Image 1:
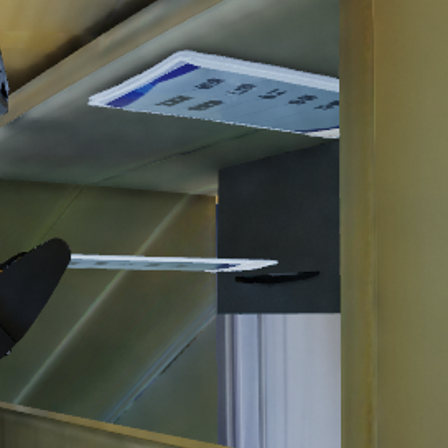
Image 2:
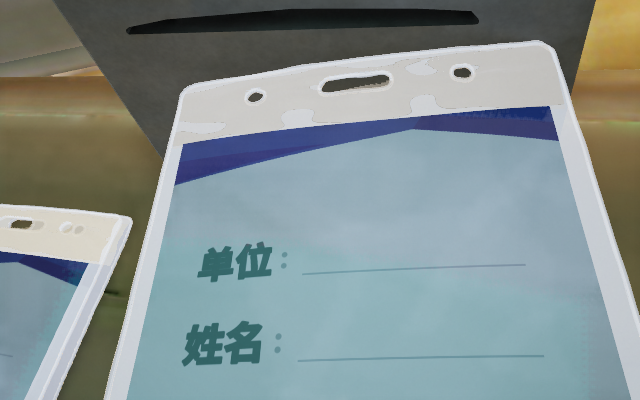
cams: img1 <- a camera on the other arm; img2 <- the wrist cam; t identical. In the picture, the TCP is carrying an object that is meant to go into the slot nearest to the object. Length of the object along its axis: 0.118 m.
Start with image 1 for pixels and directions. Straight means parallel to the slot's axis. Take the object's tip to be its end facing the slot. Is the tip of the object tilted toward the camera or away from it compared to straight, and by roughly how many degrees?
Toward the camera, 9°

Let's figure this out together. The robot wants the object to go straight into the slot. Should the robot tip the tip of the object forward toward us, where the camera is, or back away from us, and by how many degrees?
Back away from us, 9 degrees.

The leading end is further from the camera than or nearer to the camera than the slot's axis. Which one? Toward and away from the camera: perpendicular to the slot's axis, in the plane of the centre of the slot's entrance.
further

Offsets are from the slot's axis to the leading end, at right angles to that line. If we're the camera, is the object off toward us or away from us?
away from us

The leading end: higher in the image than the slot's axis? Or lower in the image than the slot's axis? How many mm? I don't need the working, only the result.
5.4 mm higher
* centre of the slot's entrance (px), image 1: [274, 278]
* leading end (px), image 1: [249, 267]
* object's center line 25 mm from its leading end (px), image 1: [203, 265]
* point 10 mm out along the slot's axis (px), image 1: [257, 278]
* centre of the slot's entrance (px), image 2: [284, 19]
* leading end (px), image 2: [355, 61]
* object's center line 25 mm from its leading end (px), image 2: [356, 160]
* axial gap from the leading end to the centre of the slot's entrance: 5.7 mm
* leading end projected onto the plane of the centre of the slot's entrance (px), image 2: [359, 42]
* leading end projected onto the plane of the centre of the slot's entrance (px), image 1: [258, 267]

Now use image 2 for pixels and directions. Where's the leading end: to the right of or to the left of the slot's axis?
right

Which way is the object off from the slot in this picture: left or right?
right
